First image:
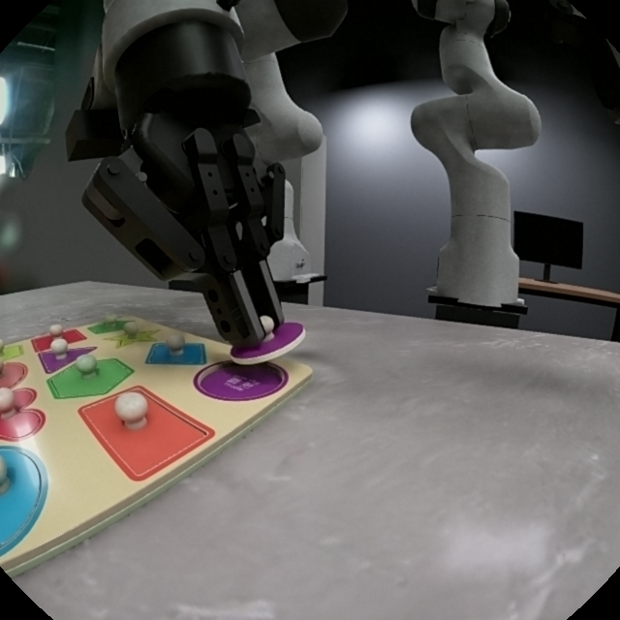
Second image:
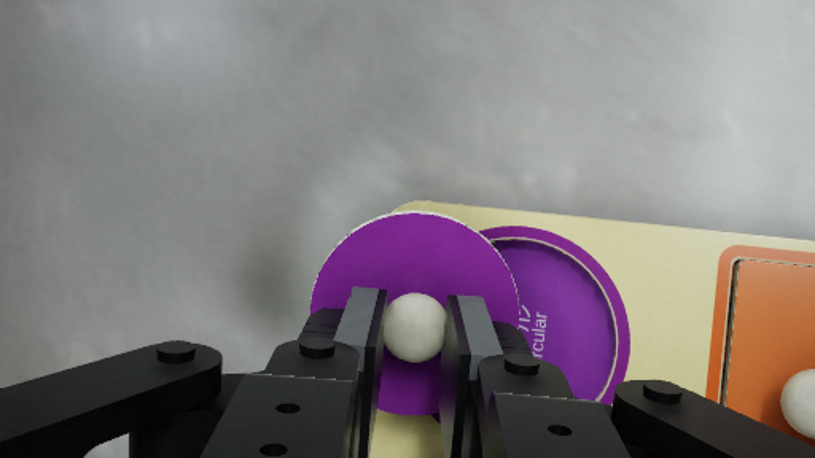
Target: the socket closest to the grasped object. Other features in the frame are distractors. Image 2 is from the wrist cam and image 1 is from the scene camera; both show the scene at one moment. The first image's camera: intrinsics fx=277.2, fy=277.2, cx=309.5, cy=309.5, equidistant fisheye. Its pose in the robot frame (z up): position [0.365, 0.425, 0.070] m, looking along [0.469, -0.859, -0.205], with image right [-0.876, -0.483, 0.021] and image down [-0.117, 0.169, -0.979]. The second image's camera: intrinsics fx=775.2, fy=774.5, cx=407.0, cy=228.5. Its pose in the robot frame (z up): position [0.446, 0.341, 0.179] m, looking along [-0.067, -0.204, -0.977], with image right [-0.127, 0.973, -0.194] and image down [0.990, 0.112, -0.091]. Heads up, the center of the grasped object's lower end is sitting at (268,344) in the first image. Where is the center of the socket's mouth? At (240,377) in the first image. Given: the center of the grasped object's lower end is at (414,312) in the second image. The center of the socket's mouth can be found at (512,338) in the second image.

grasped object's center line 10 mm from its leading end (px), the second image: (414,326)
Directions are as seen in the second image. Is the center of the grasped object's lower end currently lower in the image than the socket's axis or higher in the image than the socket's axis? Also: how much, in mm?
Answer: 5.8 mm higher
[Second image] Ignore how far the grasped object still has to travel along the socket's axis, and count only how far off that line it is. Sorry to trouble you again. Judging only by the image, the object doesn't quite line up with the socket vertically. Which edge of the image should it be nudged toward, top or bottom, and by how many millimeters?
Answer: Bottom, 5.8 mm
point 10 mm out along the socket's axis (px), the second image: (509,341)
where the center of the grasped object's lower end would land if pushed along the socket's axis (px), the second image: (425,311)
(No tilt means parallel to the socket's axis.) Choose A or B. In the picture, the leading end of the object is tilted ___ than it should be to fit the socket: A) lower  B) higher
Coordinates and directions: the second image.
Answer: B
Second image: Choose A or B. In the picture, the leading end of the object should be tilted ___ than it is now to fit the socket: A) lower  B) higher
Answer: A
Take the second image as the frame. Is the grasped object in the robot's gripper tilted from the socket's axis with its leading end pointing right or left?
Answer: left
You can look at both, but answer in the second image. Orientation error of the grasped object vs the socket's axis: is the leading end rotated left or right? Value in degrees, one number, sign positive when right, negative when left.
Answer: -11
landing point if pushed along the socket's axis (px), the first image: (268,366)
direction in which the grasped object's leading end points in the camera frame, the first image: [0.28, 0.92, 0.28]
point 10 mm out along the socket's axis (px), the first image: (239,359)
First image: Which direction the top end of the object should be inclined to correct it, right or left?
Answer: It should be inclined to the right.
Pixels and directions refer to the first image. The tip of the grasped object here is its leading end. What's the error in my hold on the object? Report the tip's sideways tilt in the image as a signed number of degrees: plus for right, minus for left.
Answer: 18°
